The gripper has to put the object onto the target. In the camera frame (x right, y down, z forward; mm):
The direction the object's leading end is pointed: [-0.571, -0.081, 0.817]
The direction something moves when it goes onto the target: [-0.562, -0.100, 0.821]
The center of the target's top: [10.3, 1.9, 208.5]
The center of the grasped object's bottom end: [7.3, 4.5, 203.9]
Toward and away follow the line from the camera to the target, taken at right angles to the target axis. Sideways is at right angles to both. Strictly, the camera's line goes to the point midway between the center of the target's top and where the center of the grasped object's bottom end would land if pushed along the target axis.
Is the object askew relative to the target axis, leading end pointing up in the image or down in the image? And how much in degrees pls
1° down
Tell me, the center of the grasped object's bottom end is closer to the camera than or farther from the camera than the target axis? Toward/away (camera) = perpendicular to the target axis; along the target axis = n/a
Closer
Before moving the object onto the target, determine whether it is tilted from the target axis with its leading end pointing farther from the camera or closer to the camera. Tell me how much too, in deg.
0°
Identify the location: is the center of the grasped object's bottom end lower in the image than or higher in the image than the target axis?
Lower
